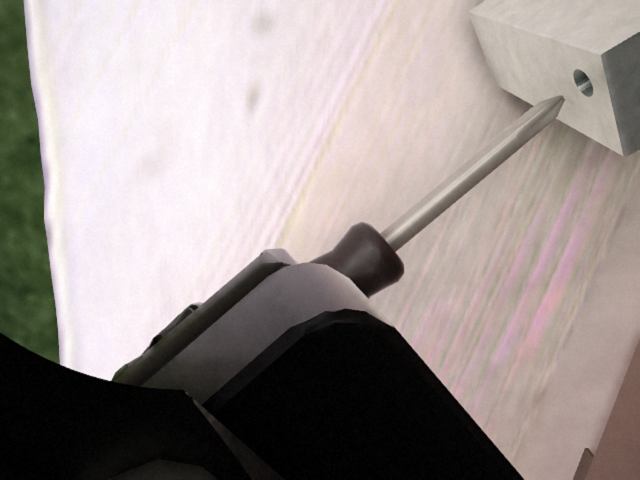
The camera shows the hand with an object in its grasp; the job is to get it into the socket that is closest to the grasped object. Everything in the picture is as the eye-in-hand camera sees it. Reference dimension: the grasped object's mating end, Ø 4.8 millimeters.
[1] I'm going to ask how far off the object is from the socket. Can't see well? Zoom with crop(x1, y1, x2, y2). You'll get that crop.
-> crop(370, 0, 640, 270)
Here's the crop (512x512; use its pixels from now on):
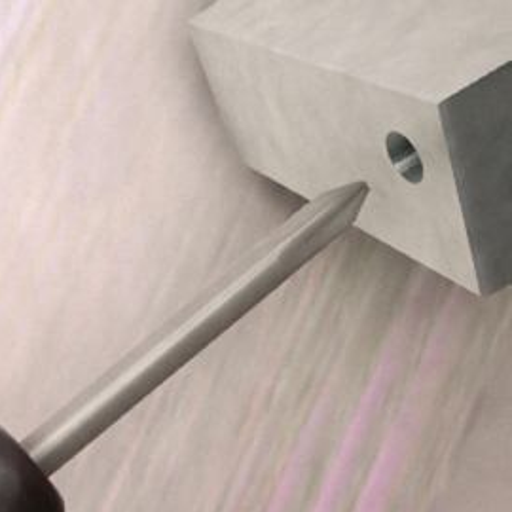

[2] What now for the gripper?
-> Swing the object's tail end 9.5° toward the top of the picture and 7.6° further from the camera, pivoting on its leading end. Shift the object 5.4 mm nearer to the camera. Then push it straight in.

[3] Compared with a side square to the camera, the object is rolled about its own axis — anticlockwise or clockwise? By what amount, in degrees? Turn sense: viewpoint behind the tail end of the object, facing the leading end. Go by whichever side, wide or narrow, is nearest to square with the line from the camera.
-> clockwise, 30.1°
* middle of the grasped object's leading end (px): (366, 183)
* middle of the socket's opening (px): (404, 157)
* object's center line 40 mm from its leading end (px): (67, 432)
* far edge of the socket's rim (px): (392, 164)
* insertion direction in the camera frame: [0.85, -0.50, -0.15]
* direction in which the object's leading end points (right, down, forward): [0.77, -0.64, -0.02]
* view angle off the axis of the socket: 66.9°
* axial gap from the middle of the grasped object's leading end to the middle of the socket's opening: 2.1 mm
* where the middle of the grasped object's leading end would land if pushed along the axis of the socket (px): (384, 172)
